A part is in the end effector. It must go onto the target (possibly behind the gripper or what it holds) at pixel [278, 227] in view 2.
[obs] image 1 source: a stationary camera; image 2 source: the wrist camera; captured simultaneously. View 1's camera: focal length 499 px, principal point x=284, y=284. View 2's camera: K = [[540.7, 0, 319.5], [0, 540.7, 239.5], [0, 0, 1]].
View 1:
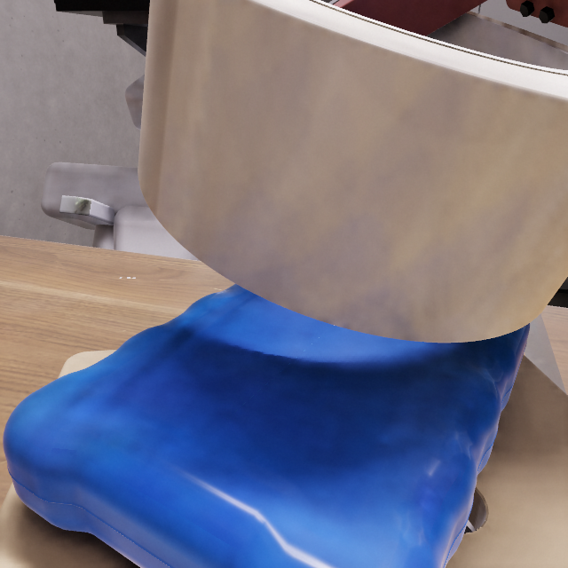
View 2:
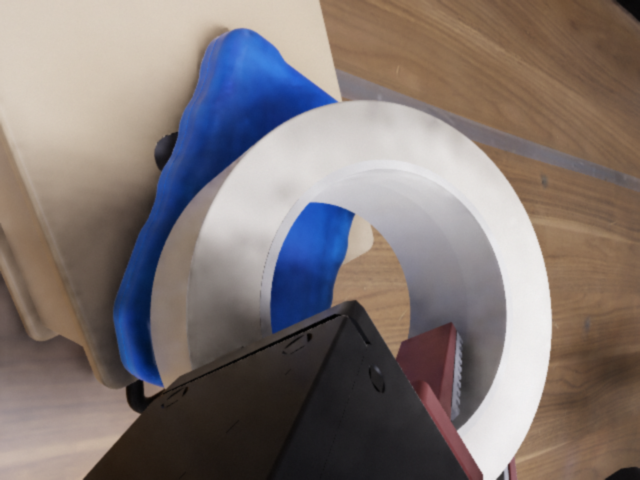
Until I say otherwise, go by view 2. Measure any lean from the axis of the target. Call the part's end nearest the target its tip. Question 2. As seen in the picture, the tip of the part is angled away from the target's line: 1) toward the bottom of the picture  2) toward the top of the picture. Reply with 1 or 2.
1
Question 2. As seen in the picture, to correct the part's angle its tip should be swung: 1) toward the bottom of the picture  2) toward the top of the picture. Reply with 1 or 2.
2
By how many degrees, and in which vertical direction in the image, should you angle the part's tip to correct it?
7° up
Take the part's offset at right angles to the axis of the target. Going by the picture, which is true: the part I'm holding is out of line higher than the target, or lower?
lower
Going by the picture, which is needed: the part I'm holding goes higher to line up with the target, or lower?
higher
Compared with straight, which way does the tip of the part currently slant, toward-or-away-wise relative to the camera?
Away from the camera
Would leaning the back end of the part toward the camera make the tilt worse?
Yes
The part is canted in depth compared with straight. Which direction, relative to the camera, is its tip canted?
Away from the camera
